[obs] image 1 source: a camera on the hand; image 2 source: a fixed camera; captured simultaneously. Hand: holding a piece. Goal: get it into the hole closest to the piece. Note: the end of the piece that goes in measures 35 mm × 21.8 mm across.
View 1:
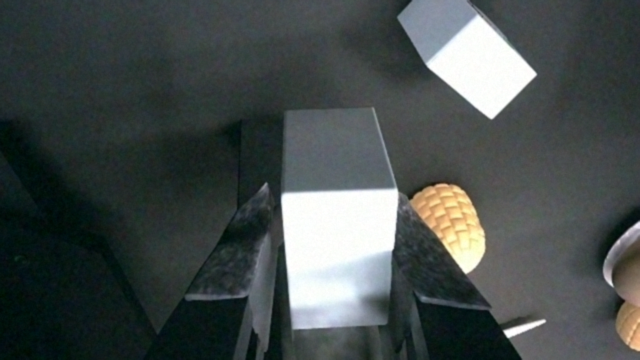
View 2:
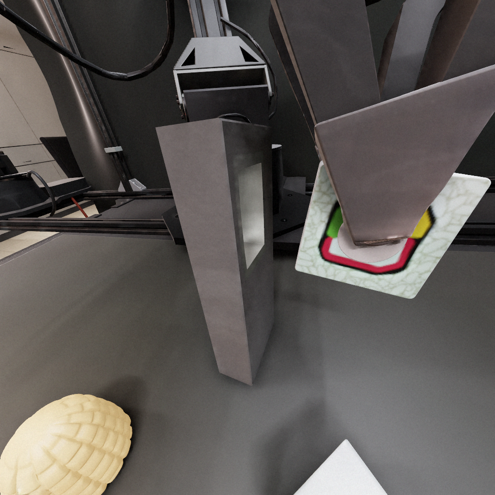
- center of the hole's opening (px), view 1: (332,312)
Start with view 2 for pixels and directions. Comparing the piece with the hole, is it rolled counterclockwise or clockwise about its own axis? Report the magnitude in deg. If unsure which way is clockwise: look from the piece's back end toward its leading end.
clockwise, 3.2 deg
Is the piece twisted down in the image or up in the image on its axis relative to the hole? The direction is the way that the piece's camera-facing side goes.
up
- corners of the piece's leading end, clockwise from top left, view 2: (320,159), (320,161), (294,270), (299,245)
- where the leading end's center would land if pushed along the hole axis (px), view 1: (329,317)
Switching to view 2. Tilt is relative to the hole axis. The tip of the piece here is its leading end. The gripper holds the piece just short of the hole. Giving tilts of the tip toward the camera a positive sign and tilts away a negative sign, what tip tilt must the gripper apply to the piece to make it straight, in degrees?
-5.9°
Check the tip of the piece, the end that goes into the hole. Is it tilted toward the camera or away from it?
Toward the camera
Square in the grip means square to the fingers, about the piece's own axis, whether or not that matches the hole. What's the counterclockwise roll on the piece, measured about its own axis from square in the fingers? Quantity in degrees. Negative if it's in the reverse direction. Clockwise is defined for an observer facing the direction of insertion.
2.6
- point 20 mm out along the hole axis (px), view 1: (338,266)
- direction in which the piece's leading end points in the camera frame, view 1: [0.02, 0.83, 0.56]
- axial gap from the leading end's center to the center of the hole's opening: 19.8 mm
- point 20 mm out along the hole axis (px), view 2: (307,219)
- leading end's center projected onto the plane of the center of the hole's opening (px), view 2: (254,211)
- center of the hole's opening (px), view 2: (254,216)
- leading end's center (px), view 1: (334,272)
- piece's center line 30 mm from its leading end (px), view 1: (333,169)
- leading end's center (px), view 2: (307,214)
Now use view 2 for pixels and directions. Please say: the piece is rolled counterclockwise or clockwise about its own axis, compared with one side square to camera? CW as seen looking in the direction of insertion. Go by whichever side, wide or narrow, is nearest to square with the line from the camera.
counterclockwise
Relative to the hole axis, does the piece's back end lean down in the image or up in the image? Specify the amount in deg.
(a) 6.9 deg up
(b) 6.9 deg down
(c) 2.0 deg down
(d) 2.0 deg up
b
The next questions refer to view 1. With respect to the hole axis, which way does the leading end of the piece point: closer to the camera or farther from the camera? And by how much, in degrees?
closer, 7.7 deg
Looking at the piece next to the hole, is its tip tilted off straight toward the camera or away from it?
Its tip is tilted off toward the camera.
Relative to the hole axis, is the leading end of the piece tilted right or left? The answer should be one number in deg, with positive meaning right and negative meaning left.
4.9
